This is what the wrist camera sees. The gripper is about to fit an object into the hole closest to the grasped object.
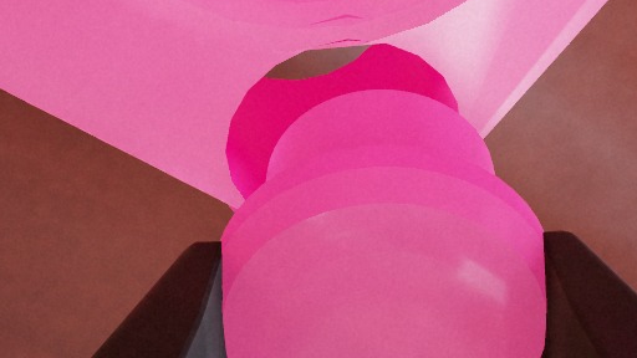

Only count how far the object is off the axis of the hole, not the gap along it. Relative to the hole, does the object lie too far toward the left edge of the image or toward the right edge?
It lies too far toward the right edge.
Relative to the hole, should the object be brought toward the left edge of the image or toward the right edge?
It should be brought toward the left edge.
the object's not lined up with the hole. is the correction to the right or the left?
to the left
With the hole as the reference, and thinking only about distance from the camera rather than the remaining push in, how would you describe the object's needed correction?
Closer to the camera
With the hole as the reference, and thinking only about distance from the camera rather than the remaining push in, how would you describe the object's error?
Further from the camera than the target
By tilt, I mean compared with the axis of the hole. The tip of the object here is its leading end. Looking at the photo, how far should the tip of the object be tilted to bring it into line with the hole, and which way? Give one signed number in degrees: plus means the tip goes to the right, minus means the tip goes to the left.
-11°
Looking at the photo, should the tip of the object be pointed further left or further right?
It should be pointed further left.
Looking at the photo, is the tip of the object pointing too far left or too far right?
It's pointing too far right.
